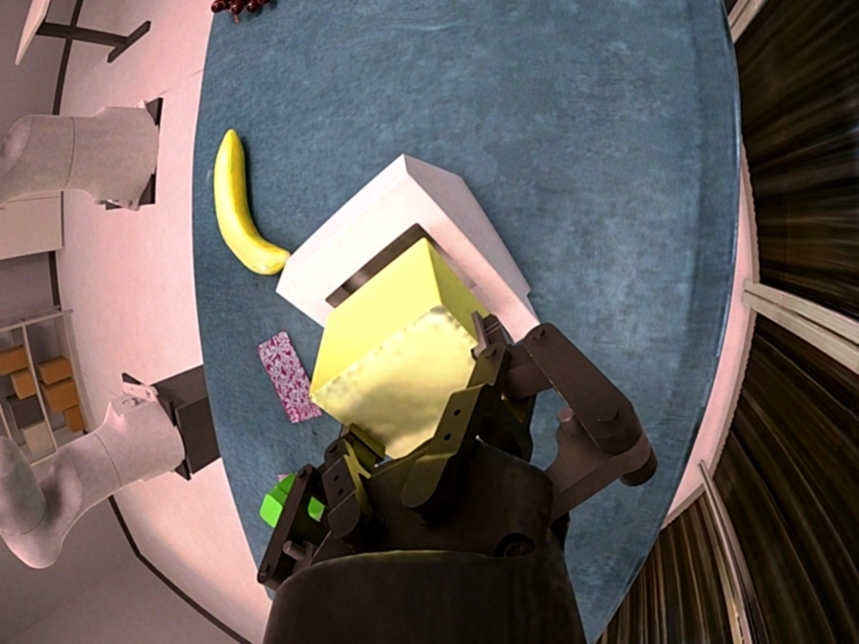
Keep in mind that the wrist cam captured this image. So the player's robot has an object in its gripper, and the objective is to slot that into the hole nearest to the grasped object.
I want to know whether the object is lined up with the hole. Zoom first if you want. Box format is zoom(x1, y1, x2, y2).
zoom(240, 180, 550, 490)
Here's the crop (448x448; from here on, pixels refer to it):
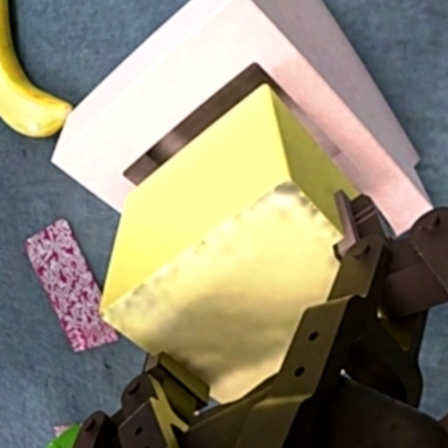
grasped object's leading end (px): (251, 202)
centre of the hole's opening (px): (245, 174)
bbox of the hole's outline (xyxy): [119, 59, 365, 263]
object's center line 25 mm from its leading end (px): (255, 238)
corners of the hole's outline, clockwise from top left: (119, 173), (255, 59), (365, 177), (238, 263)
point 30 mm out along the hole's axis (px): (250, 223)
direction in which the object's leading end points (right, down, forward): [-0.09, -0.52, 0.85]
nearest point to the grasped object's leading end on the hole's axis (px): (247, 195)
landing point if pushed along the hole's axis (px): (248, 181)
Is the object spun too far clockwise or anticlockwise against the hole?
clockwise
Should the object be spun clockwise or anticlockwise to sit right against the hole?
anticlockwise
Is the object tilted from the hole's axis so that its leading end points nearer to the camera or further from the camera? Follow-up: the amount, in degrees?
8 deg further
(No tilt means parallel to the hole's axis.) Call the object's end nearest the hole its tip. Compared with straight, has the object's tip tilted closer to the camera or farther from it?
Farther from the camera.
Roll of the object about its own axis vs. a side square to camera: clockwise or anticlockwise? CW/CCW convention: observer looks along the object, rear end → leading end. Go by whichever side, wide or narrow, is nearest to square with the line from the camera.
anticlockwise
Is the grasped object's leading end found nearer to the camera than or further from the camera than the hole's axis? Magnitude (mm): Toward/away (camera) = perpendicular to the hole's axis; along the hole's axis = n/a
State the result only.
3.4 mm further
